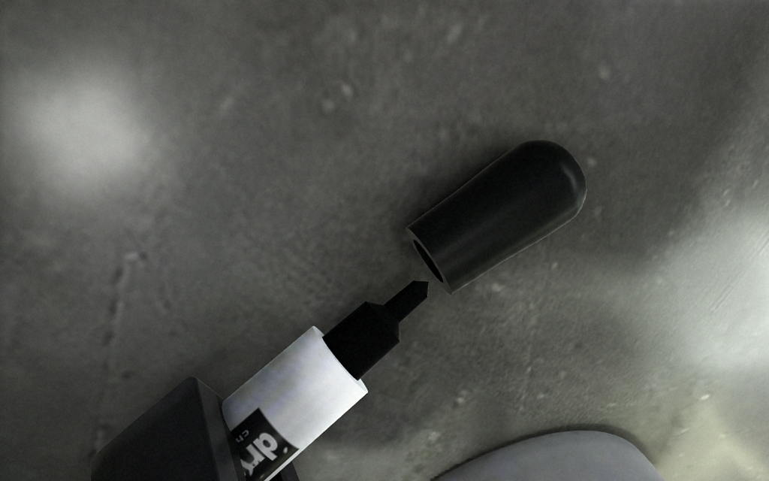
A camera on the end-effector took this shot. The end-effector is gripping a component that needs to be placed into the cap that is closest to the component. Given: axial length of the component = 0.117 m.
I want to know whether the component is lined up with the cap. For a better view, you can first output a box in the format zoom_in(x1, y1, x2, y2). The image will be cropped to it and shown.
zoom_in(270, 191, 560, 481)
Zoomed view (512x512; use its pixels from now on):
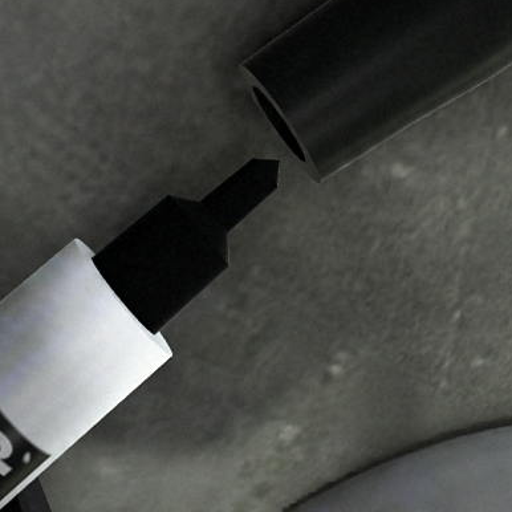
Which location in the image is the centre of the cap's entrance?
(278, 123)
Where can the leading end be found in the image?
(279, 160)
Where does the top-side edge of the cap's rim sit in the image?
(252, 85)
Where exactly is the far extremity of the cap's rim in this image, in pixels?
(274, 127)
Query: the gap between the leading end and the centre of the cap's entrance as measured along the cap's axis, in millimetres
3.4 mm
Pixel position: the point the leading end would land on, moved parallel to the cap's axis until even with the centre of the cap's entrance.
(306, 142)
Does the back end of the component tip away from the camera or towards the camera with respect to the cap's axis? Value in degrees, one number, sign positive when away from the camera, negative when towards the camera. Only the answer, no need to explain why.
-2
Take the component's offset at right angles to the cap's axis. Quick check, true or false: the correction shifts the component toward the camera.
False
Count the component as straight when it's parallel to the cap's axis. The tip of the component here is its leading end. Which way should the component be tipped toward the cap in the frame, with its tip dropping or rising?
dropping
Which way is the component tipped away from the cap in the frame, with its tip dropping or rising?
rising
